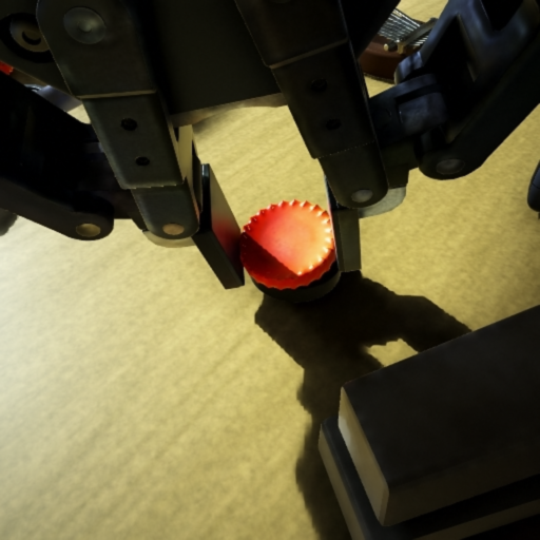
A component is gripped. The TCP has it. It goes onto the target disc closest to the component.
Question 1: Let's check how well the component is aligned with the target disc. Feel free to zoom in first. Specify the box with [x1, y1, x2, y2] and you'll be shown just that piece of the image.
[230, 160, 410, 340]
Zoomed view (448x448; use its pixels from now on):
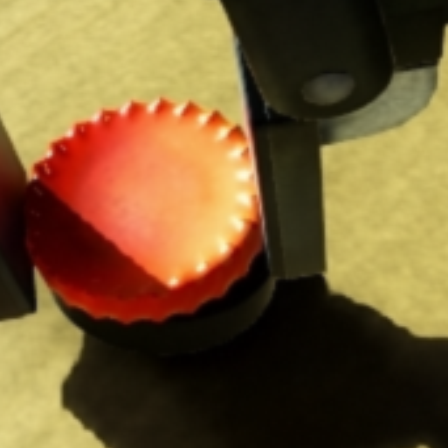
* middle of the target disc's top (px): (161, 235)
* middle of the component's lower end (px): (149, 221)
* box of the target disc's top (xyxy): [44, 159, 278, 321]
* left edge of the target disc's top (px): (44, 232)
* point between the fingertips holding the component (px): (149, 230)
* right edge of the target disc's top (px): (280, 237)
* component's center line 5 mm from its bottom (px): (142, 198)
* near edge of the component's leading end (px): (150, 326)
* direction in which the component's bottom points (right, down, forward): [0.21, 0.55, 0.81]
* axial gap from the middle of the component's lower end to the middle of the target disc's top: 6.2 mm
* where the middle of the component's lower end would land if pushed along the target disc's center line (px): (148, 255)
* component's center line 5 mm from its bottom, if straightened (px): (149, 192)

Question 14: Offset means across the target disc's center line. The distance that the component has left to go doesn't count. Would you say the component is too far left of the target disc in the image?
Yes

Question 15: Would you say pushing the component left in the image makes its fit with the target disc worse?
Yes

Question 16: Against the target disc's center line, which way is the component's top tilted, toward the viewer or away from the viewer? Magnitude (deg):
11° toward

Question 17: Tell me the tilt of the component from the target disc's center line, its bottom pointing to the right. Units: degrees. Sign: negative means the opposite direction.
11

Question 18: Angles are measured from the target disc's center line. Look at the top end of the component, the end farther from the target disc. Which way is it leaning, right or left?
Left

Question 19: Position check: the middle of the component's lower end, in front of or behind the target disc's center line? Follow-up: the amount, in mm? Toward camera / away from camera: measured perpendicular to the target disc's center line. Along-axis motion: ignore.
4.0 mm in front
